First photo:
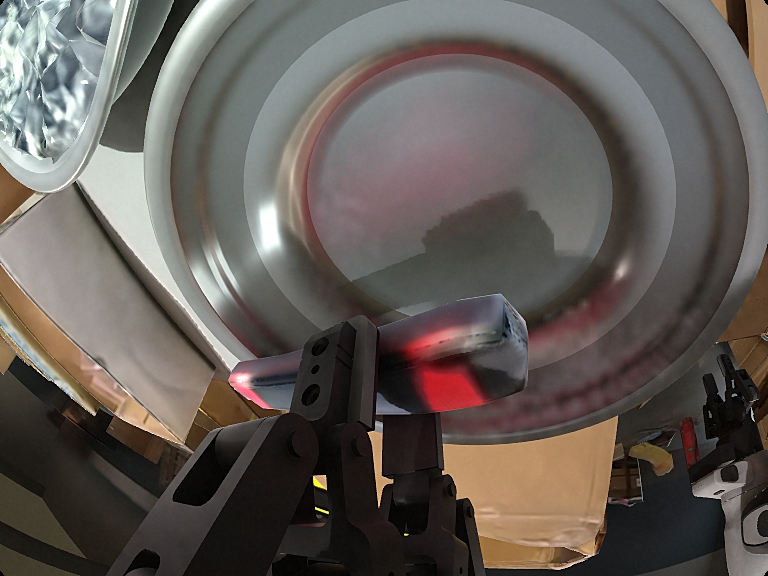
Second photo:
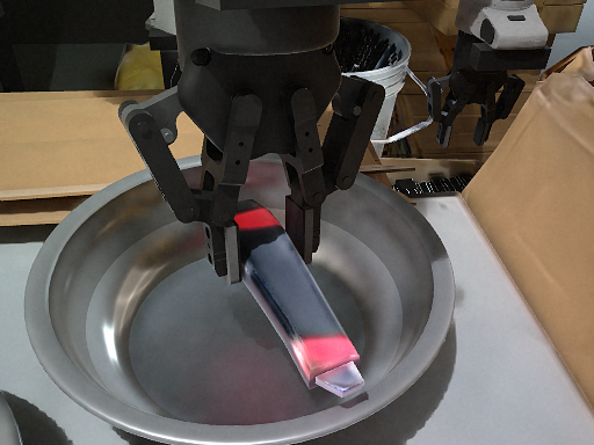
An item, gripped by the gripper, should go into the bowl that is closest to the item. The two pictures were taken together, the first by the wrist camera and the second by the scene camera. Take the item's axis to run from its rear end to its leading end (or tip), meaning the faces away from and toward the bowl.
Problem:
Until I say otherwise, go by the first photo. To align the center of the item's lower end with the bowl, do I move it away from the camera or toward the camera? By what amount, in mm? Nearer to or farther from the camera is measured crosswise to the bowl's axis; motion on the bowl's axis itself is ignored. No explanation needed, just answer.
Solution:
toward, 27.9 mm
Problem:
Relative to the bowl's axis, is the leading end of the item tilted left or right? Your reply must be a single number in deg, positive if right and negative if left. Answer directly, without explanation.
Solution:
+1.3
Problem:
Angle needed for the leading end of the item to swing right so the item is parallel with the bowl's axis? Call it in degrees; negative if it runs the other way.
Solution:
-1.3
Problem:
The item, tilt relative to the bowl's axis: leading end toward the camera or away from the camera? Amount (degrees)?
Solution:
away, 0.1 deg
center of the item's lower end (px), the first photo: [358, 361]
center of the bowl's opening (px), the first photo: [455, 319]
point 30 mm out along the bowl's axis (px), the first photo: [449, 394]
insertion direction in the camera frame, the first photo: [0.19, -0.68, 0.71]
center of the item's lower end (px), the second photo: [279, 287]
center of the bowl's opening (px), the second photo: [246, 253]
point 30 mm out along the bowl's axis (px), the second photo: [244, 215]
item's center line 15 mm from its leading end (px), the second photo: [279, 268]
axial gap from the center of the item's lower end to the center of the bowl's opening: 7.5 mm
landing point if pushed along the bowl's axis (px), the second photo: [279, 297]
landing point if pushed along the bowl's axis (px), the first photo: [363, 346]
